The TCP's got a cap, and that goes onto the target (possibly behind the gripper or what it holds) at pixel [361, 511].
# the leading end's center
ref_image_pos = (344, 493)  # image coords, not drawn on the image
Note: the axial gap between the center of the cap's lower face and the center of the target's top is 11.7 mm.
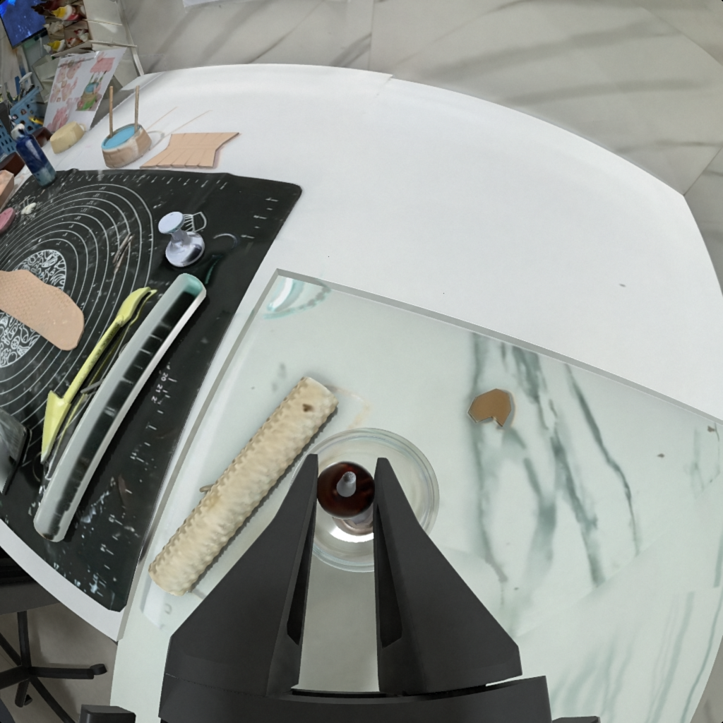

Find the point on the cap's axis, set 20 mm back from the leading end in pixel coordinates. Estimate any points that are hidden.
(346, 487)
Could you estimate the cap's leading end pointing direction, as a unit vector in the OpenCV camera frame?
[-0.08, 0.46, 0.89]
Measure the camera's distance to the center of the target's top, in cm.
14.8 cm
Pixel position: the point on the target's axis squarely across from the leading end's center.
(363, 512)
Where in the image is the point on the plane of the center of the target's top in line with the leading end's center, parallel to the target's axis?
(344, 493)
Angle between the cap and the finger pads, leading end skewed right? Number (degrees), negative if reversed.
-0.5
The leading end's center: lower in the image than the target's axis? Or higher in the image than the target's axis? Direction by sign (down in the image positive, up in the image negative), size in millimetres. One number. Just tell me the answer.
-7
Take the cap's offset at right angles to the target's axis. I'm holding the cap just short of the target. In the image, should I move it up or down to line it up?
down
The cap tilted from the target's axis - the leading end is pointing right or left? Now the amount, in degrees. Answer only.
1.2 degrees left
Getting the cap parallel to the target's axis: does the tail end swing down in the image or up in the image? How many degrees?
4.8 degrees down
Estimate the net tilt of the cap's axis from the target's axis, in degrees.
4.9
